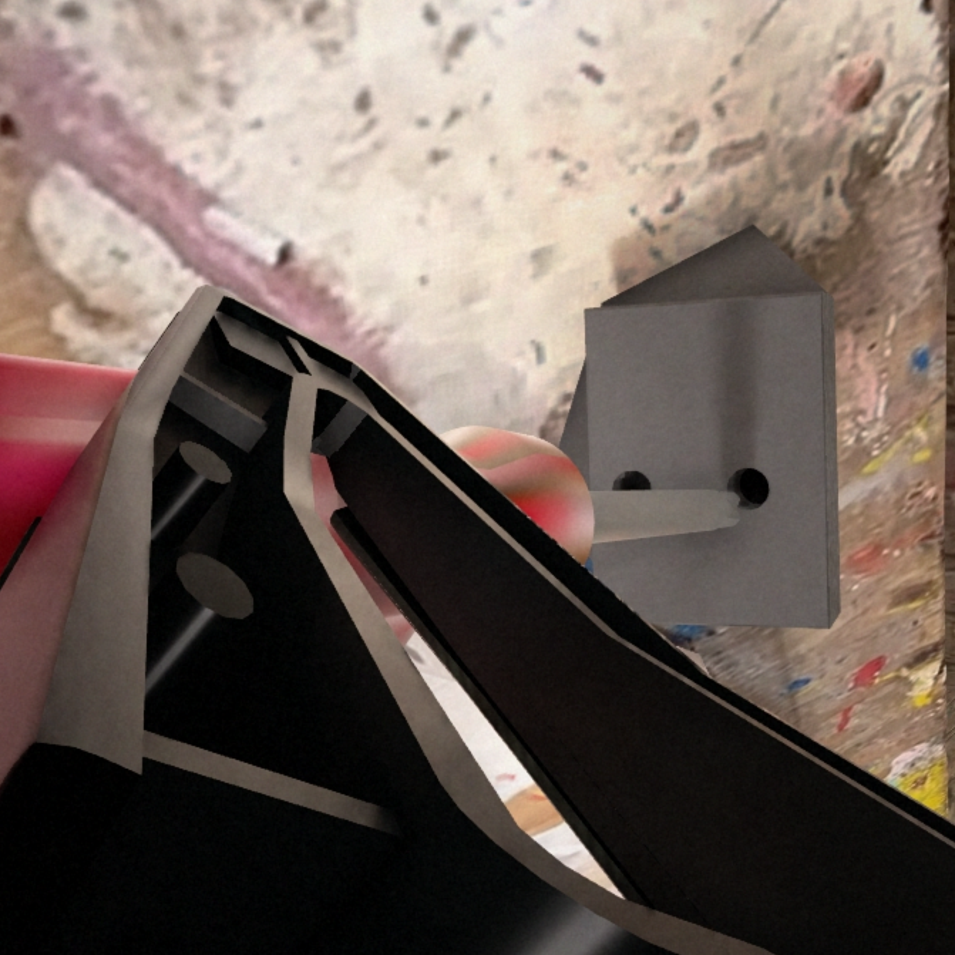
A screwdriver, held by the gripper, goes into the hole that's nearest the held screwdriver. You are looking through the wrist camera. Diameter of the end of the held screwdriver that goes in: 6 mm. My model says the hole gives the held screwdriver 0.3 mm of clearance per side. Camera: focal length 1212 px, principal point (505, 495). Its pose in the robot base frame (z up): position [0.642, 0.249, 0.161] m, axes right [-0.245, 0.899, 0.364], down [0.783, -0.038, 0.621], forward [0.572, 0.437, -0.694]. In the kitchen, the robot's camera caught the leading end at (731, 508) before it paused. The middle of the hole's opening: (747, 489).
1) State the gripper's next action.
Swing the screwdriver's back end 6 degrees right and 4 degrees down in the image, pivoting on its leading end. Shift the screwdriver 2 mm right and 3 mm up in the image. Then slide it straight in.
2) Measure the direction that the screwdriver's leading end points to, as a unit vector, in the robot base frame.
[0.39, 0.80, -0.45]
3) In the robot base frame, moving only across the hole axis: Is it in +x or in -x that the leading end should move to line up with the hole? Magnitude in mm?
-x, 3 mm
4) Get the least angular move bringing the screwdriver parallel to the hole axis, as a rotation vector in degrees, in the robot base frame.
[-7, 3, -1]
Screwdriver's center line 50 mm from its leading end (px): (606, 515)
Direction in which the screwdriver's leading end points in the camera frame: [0.46, -0.01, 0.89]
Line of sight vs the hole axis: 11 degrees
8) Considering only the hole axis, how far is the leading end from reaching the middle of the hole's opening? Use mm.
Can't tell exactly when looking along the axis: roughly 0 to 18 mm. A look from the side would help.
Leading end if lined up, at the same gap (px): (744, 490)
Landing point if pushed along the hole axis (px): (734, 507)
